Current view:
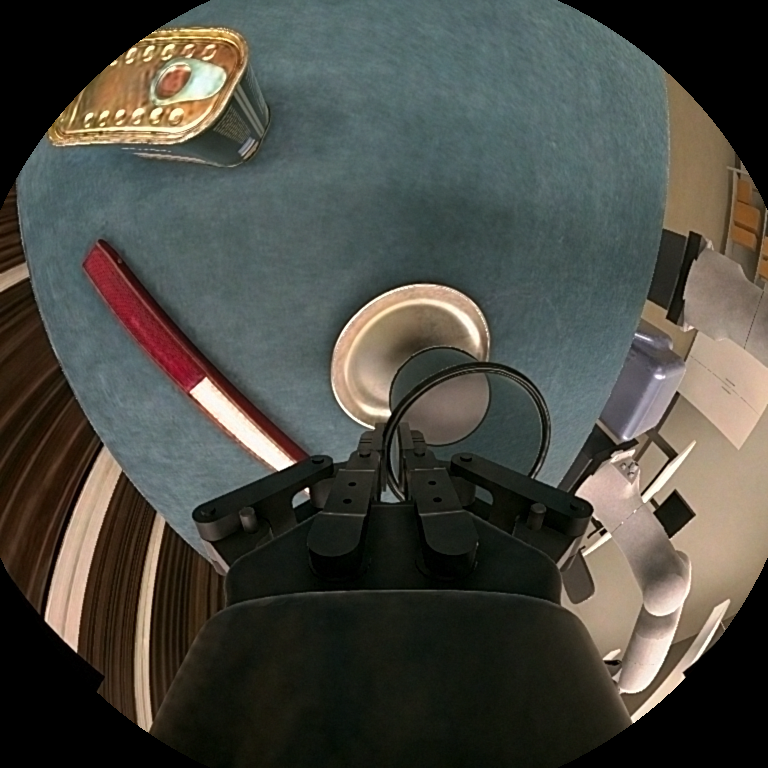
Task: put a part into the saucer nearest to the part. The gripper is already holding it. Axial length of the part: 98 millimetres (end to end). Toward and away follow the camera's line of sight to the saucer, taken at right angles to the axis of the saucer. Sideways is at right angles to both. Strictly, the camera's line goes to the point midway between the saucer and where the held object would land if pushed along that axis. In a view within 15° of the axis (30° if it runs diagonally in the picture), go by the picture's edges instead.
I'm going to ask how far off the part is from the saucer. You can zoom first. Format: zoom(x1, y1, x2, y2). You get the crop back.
zoom(270, 180, 650, 560)
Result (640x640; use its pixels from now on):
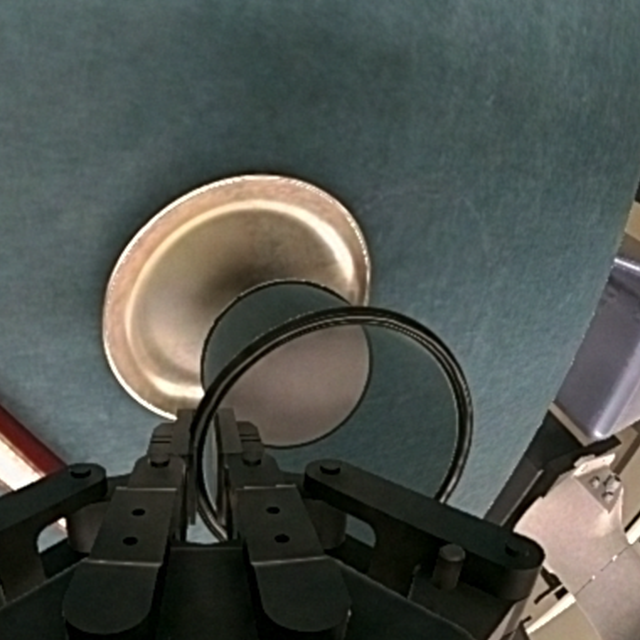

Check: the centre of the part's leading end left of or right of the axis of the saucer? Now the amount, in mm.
2 mm right

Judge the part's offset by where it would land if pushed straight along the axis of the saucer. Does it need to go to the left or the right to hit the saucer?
left

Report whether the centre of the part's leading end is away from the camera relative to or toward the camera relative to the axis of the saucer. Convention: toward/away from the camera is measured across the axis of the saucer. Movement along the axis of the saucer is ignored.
Away

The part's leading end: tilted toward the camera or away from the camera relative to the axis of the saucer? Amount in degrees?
25.1 degrees away

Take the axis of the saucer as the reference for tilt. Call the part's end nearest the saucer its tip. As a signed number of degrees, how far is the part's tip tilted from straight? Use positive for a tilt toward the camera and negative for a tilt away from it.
-25.1°
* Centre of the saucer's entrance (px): (248, 316)
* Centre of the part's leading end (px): (288, 367)
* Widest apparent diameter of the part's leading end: 174 px
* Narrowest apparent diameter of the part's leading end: 163 px
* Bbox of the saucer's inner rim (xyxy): [109, 180, 367, 419]
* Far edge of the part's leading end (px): (329, 432)
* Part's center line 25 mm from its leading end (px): (298, 383)
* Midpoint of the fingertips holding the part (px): (205, 444)
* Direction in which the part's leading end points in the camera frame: [0.00, -0.25, 0.97]
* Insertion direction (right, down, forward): [-0.25, -0.56, 0.79]
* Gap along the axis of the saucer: 22 mm
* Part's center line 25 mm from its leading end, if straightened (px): (309, 400)
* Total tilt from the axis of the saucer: 25.1 degrees
